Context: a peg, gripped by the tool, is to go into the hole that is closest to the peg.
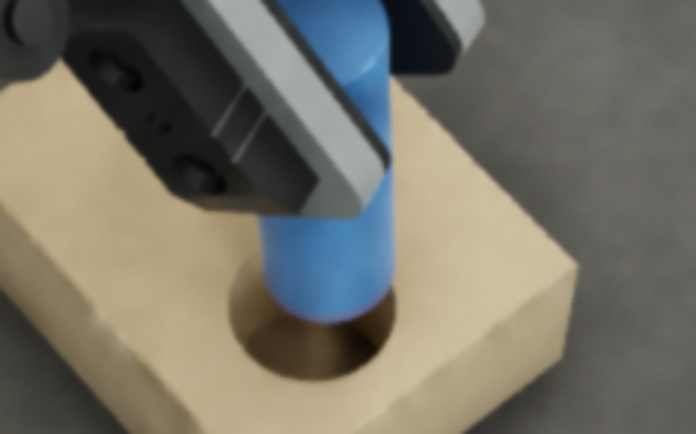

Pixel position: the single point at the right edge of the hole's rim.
(396, 309)
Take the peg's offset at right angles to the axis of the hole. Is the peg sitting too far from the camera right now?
Yes
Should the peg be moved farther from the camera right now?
No
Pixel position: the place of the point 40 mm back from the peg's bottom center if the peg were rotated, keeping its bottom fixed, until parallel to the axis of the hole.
(337, 90)
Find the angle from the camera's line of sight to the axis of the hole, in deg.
28.2°
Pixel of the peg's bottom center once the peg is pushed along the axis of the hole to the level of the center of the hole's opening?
(328, 278)
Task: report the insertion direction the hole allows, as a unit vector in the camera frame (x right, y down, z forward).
[-0.01, 0.52, 0.86]
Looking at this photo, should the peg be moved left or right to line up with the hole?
It should be moved left.
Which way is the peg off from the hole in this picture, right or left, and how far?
Right, 2 mm
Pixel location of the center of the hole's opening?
(311, 306)
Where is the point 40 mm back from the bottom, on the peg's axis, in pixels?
(316, 78)
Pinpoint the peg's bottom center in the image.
(329, 267)
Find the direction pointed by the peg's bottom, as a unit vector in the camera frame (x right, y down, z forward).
[0.04, 0.55, 0.83]
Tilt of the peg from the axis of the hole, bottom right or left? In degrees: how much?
right, 3.4°
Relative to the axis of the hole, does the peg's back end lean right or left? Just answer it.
left
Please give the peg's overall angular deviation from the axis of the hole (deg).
4.0°
